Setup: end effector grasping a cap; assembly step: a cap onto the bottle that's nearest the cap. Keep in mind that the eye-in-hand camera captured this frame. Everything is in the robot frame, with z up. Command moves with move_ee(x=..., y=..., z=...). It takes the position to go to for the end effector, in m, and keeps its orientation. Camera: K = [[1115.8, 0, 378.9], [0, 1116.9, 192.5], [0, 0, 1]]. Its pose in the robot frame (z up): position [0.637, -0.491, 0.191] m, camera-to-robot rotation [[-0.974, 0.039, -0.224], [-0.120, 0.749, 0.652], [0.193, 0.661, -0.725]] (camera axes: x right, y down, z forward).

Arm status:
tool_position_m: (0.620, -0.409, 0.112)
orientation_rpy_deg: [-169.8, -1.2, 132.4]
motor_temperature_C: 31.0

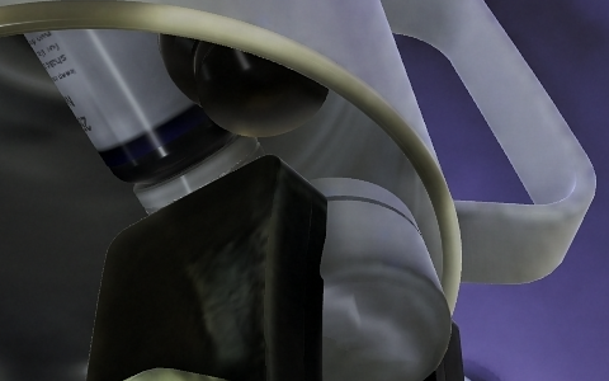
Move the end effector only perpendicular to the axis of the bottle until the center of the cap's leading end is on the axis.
move_ee(x=0.622, y=-0.410, z=0.112)
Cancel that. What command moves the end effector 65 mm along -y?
move_ee(x=0.620, y=-0.474, z=0.112)
